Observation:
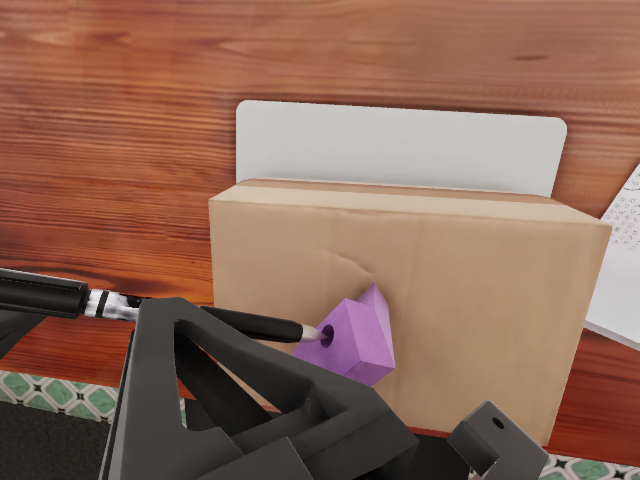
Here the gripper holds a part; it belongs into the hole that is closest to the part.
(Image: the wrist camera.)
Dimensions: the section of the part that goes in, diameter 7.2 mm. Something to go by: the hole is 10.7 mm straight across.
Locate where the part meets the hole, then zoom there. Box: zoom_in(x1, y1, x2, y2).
zoom_in(250, 270, 350, 370)
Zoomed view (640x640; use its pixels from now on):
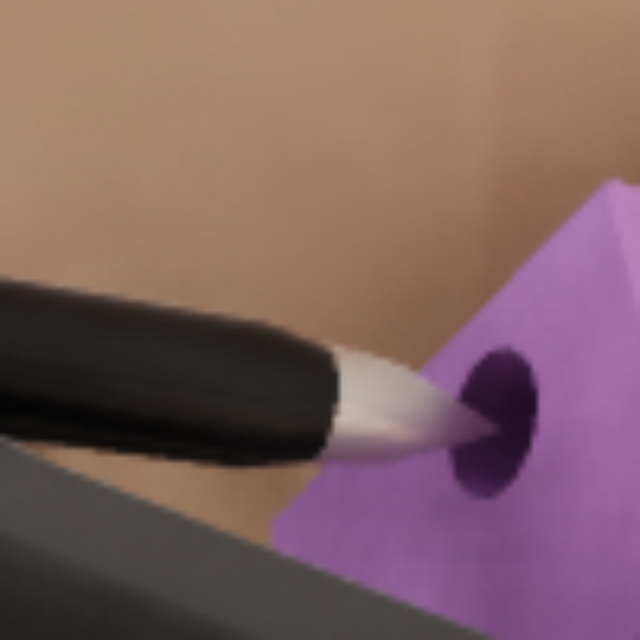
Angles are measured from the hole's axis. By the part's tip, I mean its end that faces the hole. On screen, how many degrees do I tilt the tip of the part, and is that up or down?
5°, down
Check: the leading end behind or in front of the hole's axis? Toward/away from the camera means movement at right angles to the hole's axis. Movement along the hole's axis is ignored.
in front
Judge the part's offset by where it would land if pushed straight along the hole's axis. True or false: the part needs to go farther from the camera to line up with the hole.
True
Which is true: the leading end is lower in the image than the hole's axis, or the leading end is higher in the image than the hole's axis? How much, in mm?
lower, 0.3 mm
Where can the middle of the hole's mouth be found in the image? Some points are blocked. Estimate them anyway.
[492, 422]
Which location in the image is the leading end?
[502, 430]
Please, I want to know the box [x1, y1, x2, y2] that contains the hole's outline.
[449, 348, 537, 499]
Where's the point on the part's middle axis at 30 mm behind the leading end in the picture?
[103, 372]
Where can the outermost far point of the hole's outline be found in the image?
[453, 413]
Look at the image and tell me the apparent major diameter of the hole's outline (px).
154 px
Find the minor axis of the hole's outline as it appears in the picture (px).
82 px
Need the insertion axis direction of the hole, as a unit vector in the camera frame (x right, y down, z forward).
[0.82, 0.33, 0.46]
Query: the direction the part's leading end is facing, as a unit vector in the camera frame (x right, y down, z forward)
[0.87, 0.25, 0.44]
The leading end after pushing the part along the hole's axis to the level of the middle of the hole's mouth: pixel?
[520, 434]
